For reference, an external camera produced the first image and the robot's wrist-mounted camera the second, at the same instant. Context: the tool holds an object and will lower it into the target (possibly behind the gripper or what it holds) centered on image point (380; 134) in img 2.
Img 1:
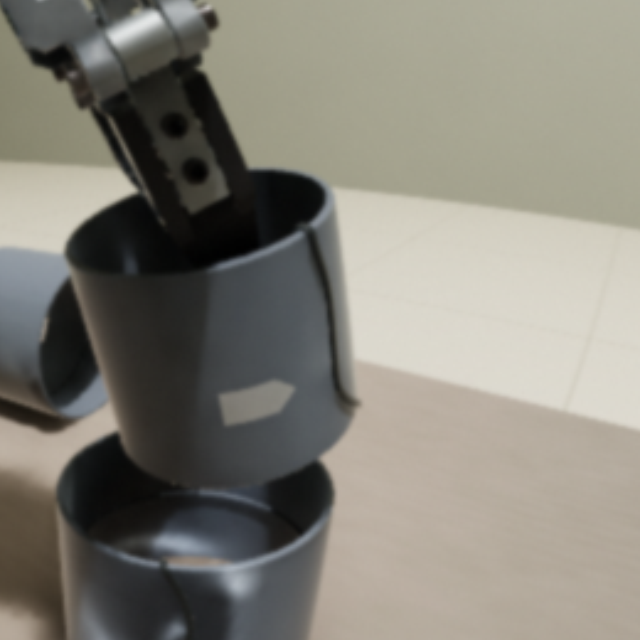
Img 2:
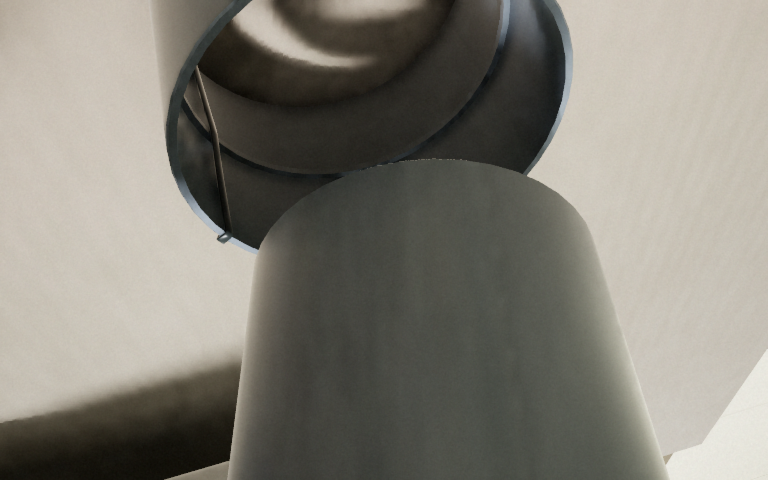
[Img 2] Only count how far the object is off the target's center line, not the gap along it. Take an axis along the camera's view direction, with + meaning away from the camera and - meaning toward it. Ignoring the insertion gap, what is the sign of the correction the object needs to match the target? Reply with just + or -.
-

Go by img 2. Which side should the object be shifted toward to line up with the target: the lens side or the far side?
the lens side

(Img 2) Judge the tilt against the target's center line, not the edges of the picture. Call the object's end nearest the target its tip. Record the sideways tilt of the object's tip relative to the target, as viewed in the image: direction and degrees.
Right, 13°

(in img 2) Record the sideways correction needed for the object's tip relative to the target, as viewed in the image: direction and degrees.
Left, 13°

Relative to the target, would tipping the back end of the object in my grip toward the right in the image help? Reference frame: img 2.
Yes

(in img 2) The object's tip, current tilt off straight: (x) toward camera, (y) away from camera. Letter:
y

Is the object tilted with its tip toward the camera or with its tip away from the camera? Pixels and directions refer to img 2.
It's tilted 7° with its tip away from the camera.
